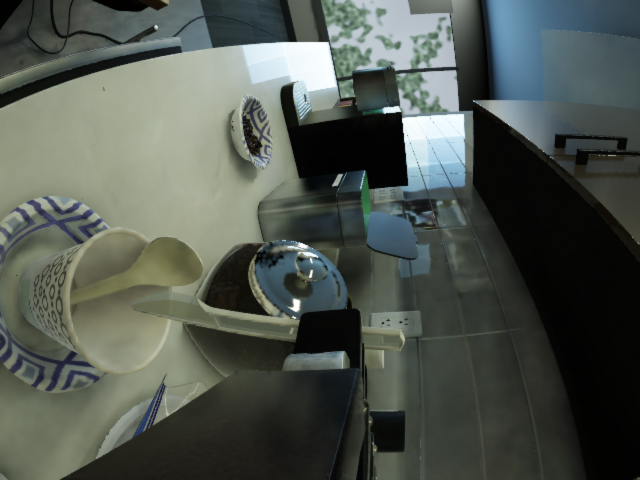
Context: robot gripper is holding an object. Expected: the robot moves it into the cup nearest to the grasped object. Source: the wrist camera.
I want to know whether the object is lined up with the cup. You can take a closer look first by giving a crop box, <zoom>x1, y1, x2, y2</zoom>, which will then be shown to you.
<zoom>0, 160, 260, 420</zoom>
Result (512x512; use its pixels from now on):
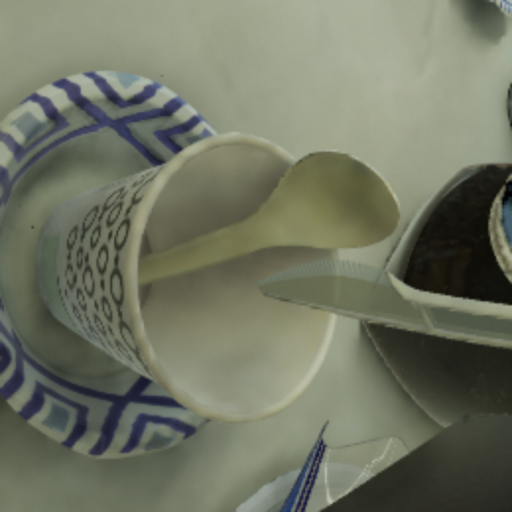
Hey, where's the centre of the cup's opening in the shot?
(250, 280)
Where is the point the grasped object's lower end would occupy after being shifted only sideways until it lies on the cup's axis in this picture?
(256, 281)
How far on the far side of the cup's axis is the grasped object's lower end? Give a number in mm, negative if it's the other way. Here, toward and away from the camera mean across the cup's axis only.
0
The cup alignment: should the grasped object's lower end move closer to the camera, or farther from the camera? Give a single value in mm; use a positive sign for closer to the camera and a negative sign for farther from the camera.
0
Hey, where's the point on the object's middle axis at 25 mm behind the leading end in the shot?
(308, 299)
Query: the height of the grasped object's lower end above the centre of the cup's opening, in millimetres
3
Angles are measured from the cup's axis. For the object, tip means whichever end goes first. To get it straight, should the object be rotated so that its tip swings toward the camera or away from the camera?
Toward the camera
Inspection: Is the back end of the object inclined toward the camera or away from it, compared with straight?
The back end is inclined 5.7° toward the camera.
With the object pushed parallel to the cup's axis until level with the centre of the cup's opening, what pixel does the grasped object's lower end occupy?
(251, 286)
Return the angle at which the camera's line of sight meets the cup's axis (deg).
40.4
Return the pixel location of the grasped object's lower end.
(257, 287)
